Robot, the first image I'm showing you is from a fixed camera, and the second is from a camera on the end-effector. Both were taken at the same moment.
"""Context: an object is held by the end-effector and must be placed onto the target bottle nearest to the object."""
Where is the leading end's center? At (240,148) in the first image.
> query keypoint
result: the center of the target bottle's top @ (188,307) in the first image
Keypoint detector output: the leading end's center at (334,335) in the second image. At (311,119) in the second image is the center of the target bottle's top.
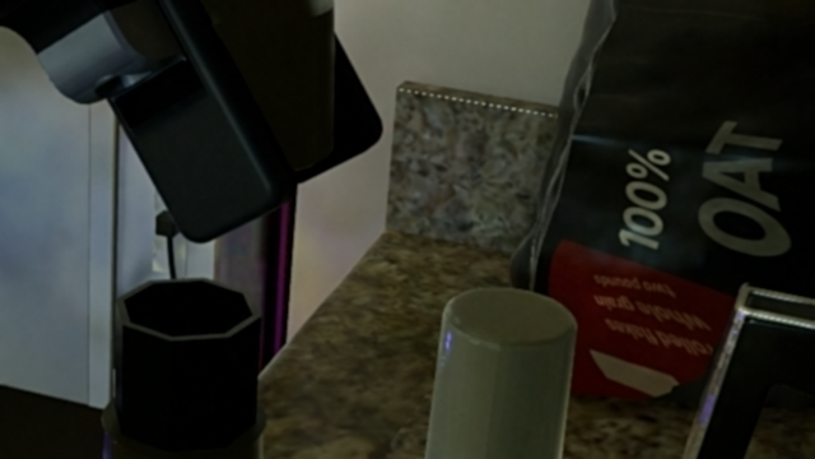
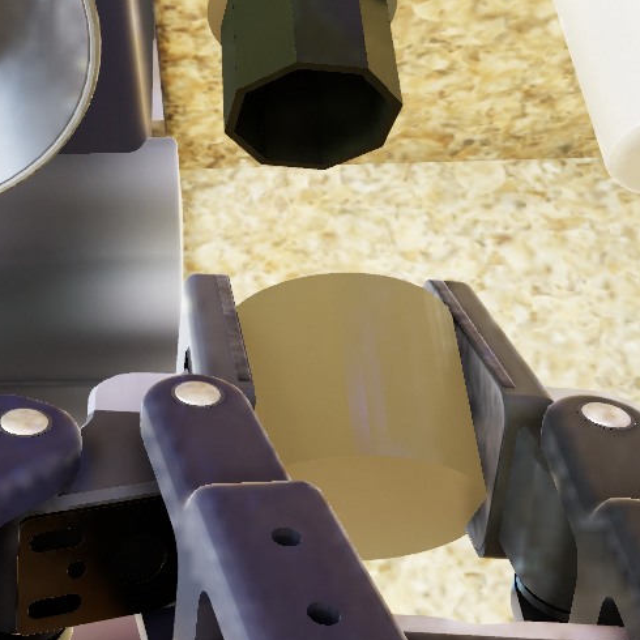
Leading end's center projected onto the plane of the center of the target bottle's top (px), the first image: (233,314)

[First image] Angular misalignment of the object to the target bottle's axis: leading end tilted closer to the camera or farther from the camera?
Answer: Closer

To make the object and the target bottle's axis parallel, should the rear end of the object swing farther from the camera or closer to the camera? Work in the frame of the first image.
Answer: Closer
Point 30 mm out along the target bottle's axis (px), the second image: (327,293)
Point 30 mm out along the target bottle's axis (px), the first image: (192,151)
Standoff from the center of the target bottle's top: 31.8 mm

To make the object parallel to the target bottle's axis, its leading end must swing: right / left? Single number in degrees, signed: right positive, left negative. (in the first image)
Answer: -3

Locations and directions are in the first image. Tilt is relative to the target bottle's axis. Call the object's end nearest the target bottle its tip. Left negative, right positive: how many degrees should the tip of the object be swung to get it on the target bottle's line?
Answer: -3°
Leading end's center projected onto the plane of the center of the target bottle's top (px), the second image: (316,152)
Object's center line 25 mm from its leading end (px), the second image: (353,509)
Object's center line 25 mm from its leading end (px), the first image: (237,4)

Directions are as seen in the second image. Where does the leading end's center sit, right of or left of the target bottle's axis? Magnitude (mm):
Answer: Right, 0.4 mm
